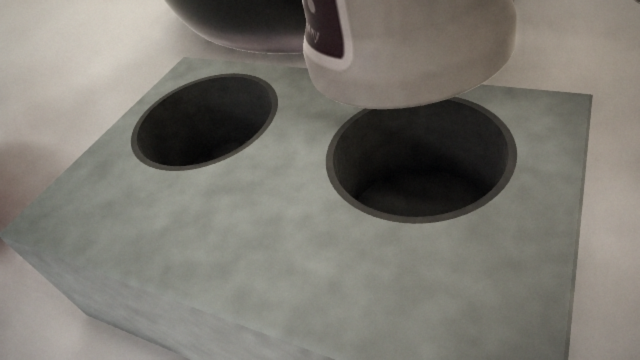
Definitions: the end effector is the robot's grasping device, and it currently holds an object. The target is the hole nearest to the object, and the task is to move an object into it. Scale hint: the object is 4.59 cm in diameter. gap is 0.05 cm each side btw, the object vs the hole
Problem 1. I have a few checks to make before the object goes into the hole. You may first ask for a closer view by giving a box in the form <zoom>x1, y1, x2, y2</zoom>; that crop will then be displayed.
<zoom>220, 0, 560, 340</zoom>
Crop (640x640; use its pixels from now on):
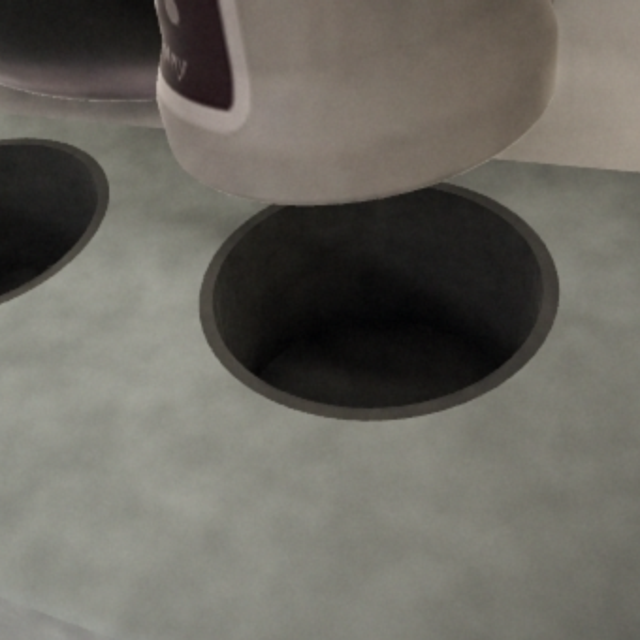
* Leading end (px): [353, 102]
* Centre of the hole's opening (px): [371, 282]
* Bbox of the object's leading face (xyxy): [171, 20, 557, 211]
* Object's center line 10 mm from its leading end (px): [344, 22]
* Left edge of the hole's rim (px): [212, 291]
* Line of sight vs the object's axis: 63°
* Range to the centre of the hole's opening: 12.9 cm
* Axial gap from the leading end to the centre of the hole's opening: 30.0 mm
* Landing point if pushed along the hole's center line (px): [362, 283]
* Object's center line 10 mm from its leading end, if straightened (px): [349, 25]
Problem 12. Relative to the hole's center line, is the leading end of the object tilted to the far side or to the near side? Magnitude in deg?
5° to the near side
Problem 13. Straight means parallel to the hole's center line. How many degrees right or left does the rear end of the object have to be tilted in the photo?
3° right.
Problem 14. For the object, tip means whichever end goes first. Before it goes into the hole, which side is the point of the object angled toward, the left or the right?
It's angled toward the right.
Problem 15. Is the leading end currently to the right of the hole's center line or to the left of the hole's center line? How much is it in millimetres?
1.2 mm left
